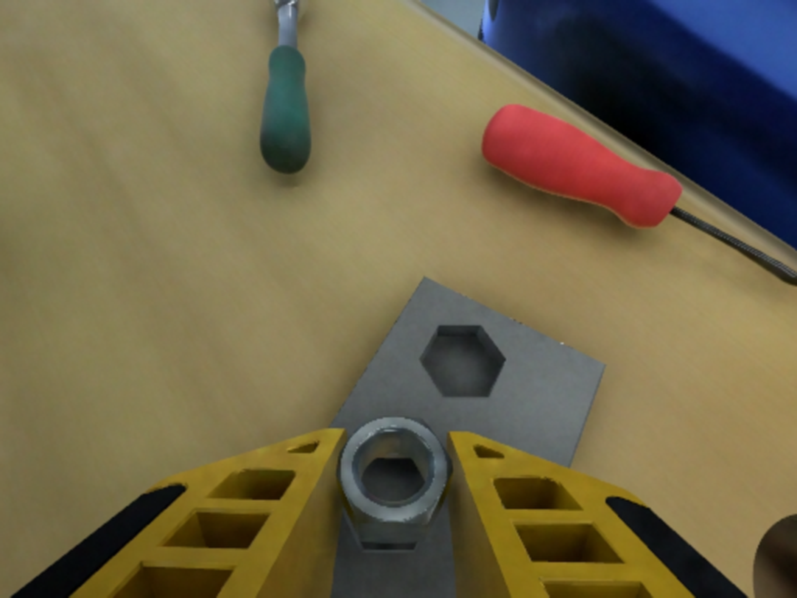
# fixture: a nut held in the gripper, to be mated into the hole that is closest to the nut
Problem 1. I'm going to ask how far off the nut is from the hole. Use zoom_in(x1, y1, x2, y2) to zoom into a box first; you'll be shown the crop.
zoom_in(250, 368, 480, 598)
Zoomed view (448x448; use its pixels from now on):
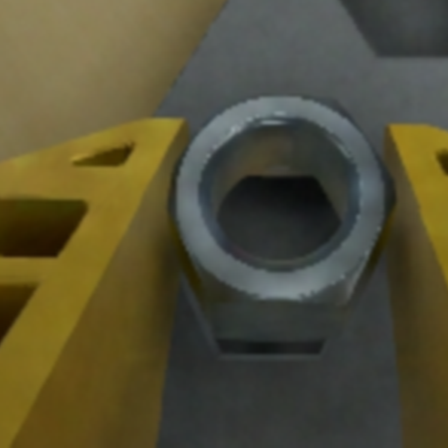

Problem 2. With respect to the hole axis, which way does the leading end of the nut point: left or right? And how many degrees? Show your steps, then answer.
Leading end at (278, 234)
10 mm back along its center line: (279, 193)
If it were straight, that would be at (277, 229)
The difference has a component of 2.4 px right
At about 9.69 px/mm, that's 2.4 / 9.69 = 0.2 mm
Its back end leans asin(0.2 / 10) = 1° that way, so its leading end points left
Answer: left, 1 degree

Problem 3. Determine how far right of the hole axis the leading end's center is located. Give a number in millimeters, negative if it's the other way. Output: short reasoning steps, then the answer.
Leading end at (278, 234), hole at (269, 259)
Gap along the axis ≈ 22.6 mm
Pushed straight in, it lands at (281, 242)
Its miss has a component of 12.2 px right
Scale that way ≈ 7.27 px/mm
Offset = 12.2 / 7.27 = 1.7 mm
Answer: 1.7

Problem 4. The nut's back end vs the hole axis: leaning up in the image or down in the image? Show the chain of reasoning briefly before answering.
Leading end at (278, 234)
10 mm back along its center line: (279, 193)
If it were straight, that would be at (277, 229)
The difference has a component of 36.3 px up in the image
At about 10.47 px/mm, that's 36.3 / 10.47 = 3.5 mm
Its back end leans asin(3.5 / 10) = 20° that way, so its leading end points down in the image
Answer: up

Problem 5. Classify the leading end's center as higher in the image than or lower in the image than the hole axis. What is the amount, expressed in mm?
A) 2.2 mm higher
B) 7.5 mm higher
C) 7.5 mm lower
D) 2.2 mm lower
A

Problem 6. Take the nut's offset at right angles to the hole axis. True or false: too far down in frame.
False
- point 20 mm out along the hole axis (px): (264, 255)
